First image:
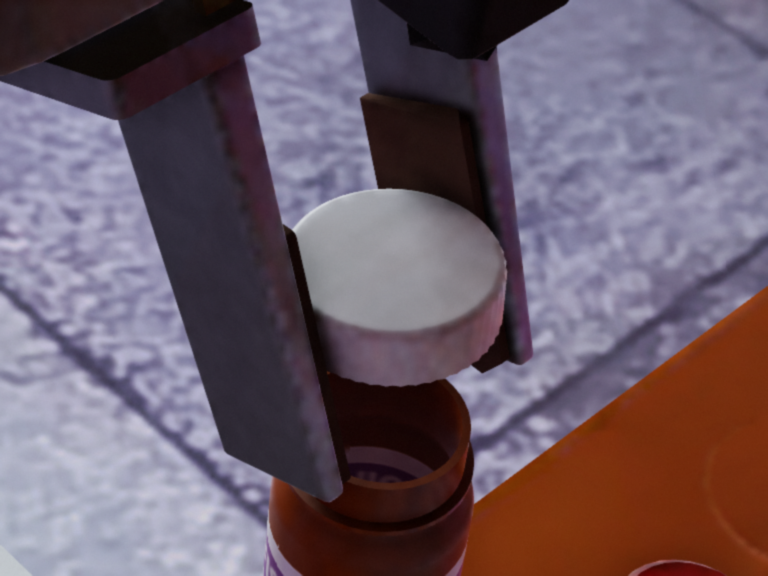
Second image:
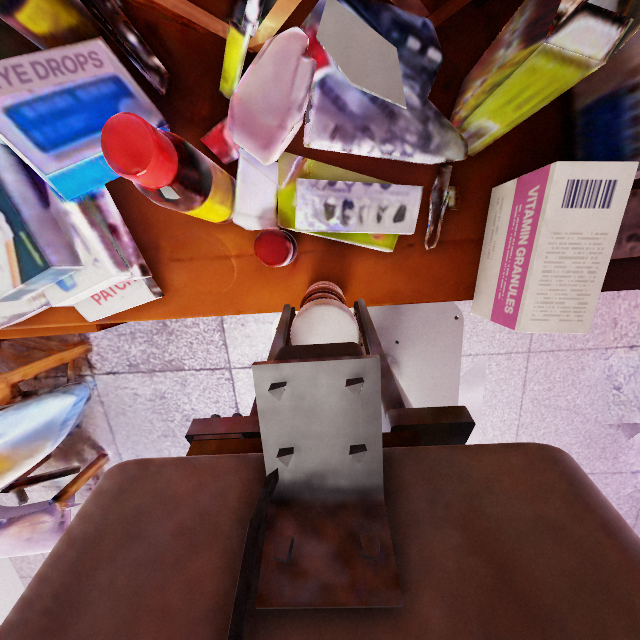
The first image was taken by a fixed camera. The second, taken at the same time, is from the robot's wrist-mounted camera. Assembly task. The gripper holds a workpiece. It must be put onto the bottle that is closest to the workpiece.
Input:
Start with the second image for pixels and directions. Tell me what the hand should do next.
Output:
Swing the workpiece's tail end 5° toward the top of the picture, pivoting on its leading end. Move the workpiece 1.6 mm to the left. Then slide it straight on.
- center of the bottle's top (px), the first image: (382, 420)
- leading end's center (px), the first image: (391, 307)
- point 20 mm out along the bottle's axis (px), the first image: (393, 342)
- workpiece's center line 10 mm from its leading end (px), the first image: (393, 262)
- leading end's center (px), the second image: (324, 329)
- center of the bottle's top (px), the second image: (322, 317)
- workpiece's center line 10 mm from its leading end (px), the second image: (324, 336)
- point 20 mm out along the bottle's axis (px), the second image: (322, 325)
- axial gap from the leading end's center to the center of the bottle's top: 29.5 mm
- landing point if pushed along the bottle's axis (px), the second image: (325, 317)
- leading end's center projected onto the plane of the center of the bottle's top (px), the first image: (375, 423)
